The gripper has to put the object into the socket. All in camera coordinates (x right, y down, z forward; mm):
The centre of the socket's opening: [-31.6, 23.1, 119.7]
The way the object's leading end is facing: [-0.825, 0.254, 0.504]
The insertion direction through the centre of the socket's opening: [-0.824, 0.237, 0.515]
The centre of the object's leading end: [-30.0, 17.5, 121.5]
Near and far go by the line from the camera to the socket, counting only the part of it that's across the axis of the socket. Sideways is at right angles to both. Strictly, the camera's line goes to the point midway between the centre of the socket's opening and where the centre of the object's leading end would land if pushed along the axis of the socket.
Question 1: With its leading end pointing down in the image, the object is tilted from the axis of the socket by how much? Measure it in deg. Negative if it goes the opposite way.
1
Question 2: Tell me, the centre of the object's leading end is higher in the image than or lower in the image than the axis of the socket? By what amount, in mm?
Higher, 5.3 mm
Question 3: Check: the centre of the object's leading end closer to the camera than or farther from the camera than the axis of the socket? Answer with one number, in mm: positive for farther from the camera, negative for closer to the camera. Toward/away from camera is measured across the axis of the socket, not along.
2.5
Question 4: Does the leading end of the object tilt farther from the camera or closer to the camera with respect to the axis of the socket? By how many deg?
Closer, 1°
